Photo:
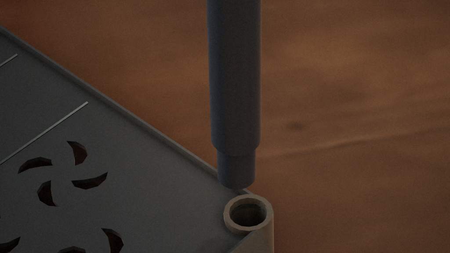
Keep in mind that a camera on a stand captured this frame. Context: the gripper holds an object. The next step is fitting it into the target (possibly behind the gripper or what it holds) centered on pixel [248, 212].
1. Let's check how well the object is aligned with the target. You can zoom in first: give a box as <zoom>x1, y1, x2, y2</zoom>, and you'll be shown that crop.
<zoom>110, 3, 360, 253</zoom>
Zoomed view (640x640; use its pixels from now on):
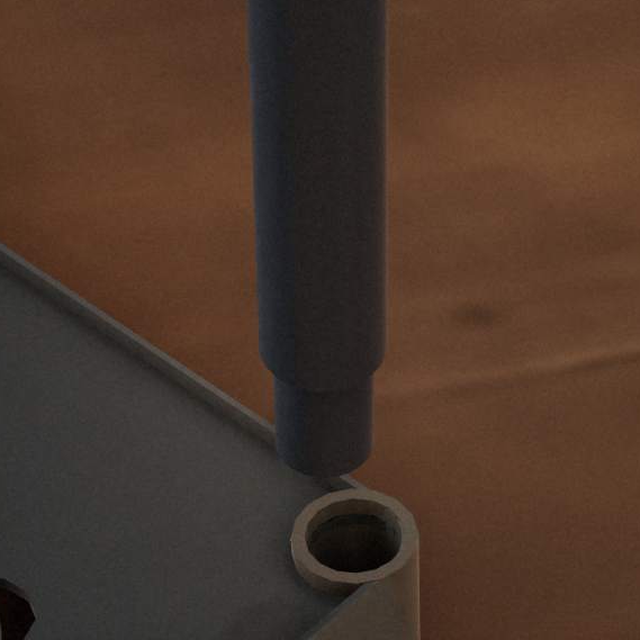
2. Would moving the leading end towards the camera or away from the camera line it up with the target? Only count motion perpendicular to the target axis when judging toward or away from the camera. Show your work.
Leading end at (324, 440), target at (354, 535)
Gap along the axis ≈ 20.2 mm
Pushed straight in, it lands at (328, 546)
Its miss has a component of 10.6 px towards the camera
Scale that way ≈ 5.7 px/mm
Offset = 10.6 / 5.7 = 1.9 mm
Final answer: away
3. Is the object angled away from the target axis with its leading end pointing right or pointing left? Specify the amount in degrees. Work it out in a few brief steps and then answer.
Leading end at (324, 440)
50 mm back along its center line: (319, 156)
If it were straight, that would be at (312, 146)
The difference has a component of 6.9 px right
At about 8.55 px/mm, that's 6.9 / 8.55 = 0.8 mm
Its upper end leans asin(0.8 / 50) = 1° that way, so its leading end points left
Final answer: 1° left
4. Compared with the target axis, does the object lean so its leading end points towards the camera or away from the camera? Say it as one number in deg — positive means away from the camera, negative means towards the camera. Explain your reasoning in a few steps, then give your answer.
If it were straight, the object would be seen about 44° from end-on
It's seen about 42° from end-on
Its upper end leans 44 - 42 = 2° towards the camera, so its leading end points away from the camera
Final answer: 2
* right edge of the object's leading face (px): (374, 439)
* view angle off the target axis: 42°
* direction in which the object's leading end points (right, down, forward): [0.02, 0.69, 0.73]
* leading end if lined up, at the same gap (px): (351, 428)
